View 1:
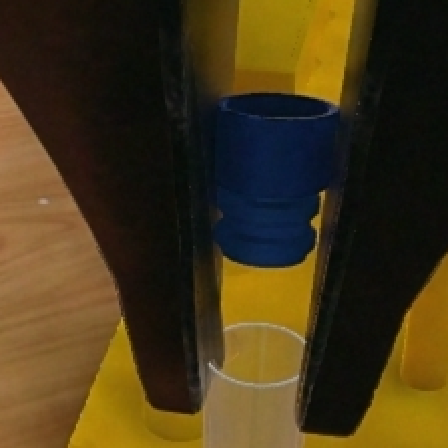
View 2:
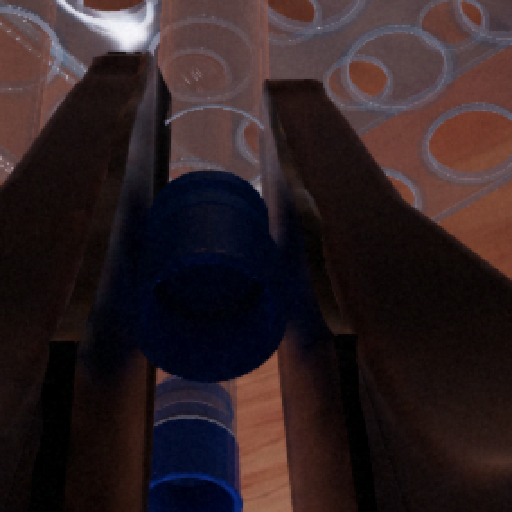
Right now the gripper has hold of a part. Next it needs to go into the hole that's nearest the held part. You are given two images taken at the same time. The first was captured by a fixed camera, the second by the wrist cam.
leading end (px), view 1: (263, 254)
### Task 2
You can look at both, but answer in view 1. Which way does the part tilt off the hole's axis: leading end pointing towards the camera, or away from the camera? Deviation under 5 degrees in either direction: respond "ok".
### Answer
towards
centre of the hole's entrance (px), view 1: (258, 354)
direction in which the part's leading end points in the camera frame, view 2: [-0.03, -0.43, 0.90]
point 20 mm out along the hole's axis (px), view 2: (209, 305)
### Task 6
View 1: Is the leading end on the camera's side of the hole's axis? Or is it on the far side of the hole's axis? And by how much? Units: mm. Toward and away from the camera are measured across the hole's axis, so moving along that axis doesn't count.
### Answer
far side, 3.1 mm
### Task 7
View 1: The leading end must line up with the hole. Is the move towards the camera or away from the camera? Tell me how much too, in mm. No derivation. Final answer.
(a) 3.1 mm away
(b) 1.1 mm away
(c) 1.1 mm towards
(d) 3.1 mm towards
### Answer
d
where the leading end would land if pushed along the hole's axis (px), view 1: (259, 337)
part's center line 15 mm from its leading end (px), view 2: (208, 308)
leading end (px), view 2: (208, 213)
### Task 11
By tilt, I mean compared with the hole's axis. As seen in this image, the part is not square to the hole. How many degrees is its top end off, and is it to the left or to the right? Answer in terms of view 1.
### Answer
2 degrees, to the right
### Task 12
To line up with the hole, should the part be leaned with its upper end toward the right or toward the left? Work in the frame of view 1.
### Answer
Its upper end should be leaned toward the left.
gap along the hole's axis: 11.6 mm
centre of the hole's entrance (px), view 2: (212, 150)
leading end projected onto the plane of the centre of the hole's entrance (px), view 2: (210, 128)
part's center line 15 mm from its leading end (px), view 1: (275, 121)
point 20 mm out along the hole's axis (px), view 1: (265, 203)
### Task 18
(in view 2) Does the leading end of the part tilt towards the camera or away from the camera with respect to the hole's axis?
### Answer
away
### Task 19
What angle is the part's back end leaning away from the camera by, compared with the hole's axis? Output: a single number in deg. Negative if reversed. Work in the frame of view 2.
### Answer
-14
